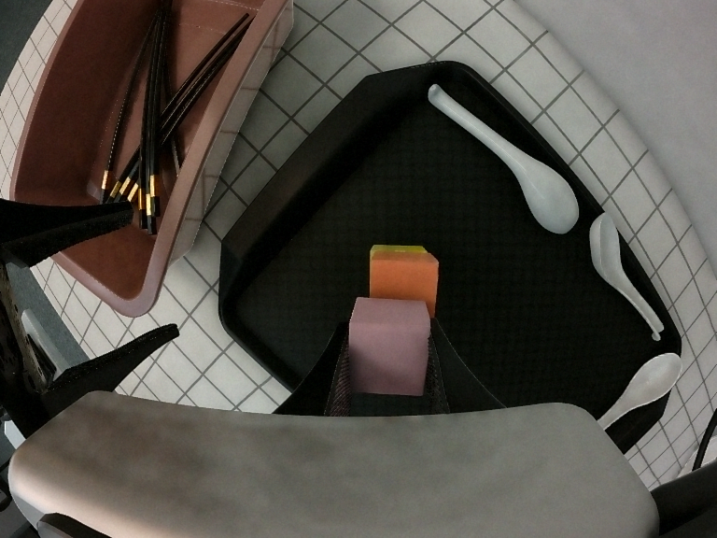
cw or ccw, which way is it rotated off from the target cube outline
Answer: cw

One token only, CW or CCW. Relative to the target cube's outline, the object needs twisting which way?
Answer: CCW

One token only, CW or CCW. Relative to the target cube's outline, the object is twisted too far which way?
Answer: CW

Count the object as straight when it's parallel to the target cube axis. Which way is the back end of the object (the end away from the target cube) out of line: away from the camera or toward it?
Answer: Away from the camera

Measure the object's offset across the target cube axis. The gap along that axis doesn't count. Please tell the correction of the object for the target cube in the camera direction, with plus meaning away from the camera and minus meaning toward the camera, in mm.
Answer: -17.9 mm

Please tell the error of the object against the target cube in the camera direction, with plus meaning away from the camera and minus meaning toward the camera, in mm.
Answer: +17.9 mm

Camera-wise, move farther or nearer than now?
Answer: Nearer

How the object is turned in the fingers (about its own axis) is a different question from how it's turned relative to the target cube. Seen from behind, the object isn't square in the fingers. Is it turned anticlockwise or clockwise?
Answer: clockwise

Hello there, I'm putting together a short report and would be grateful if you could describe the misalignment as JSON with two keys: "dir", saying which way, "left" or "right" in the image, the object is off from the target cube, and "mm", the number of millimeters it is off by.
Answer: {"dir": "left", "mm": 7.7}

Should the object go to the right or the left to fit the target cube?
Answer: It should go to the right.
